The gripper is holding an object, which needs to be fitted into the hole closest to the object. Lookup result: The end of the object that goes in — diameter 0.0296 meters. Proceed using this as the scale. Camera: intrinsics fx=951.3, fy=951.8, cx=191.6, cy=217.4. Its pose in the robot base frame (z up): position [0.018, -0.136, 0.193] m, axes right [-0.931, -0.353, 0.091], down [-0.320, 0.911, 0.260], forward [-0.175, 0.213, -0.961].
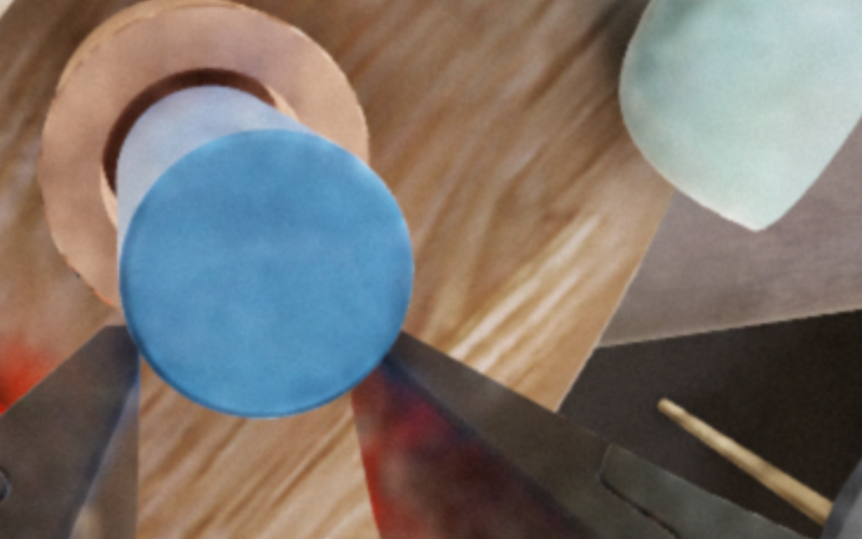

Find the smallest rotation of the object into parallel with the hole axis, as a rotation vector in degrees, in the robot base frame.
[-3, -2, 0]
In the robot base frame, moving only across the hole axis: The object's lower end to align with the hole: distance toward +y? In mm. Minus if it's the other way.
0
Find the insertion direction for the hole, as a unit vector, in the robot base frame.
[0.00, 0.00, -1.00]
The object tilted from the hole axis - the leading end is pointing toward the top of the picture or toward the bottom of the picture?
down
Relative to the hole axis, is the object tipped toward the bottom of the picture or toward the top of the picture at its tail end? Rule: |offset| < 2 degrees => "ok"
up
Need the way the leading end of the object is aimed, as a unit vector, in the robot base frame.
[-0.03, 0.05, -1.00]
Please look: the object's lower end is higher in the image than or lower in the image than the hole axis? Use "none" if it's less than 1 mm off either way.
none
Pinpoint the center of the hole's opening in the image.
x=207, y=175
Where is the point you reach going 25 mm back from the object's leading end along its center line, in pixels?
x=228, y=208
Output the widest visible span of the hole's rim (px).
213
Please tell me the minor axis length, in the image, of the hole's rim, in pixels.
206
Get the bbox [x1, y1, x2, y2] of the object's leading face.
[116, 86, 300, 268]
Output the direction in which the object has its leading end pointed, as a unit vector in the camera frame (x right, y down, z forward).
[-0.08, -0.20, 0.98]
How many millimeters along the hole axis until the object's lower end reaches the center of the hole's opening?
Unclear from nearly end-on: probably 0 to 7 mm. A look from the side would settle it.
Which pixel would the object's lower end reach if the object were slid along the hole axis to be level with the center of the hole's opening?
x=206, y=172
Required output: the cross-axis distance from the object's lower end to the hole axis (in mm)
0
